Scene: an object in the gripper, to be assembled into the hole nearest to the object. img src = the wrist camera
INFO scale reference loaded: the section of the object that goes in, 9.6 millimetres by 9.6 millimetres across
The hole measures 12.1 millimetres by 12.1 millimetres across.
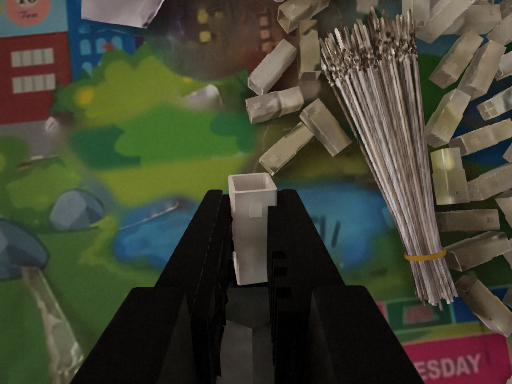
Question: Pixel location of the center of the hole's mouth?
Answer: x=251, y=276
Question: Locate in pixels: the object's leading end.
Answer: x=252, y=271
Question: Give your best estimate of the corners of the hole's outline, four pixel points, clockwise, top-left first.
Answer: x=230, y=266, x=271, y=266, x=275, y=286, x=227, y=287
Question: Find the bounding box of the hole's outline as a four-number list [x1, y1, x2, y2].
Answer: [227, 266, 275, 287]
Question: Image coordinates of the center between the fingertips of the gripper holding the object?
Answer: x=252, y=218
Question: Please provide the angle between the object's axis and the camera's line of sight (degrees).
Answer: 47
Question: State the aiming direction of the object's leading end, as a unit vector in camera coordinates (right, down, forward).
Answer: [0.00, 0.89, 0.45]
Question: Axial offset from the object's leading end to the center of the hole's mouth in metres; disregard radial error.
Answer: 0.003 m
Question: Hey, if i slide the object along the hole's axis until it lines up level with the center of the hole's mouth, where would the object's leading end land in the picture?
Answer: x=252, y=280
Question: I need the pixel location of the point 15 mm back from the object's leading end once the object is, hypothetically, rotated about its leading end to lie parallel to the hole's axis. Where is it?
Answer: x=251, y=216
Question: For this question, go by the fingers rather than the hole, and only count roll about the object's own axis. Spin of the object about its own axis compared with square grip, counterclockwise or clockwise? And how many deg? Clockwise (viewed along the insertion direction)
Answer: 10° counterclockwise
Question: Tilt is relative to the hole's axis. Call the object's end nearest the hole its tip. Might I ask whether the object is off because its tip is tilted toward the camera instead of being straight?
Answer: No
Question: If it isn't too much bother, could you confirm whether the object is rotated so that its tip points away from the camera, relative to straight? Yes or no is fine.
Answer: Yes
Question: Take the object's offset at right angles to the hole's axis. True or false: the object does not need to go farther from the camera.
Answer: False
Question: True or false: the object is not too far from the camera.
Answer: True
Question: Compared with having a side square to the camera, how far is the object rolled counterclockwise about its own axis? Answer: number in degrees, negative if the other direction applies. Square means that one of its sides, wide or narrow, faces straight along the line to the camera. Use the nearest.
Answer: +9
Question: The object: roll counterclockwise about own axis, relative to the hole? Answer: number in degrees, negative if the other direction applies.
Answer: +9
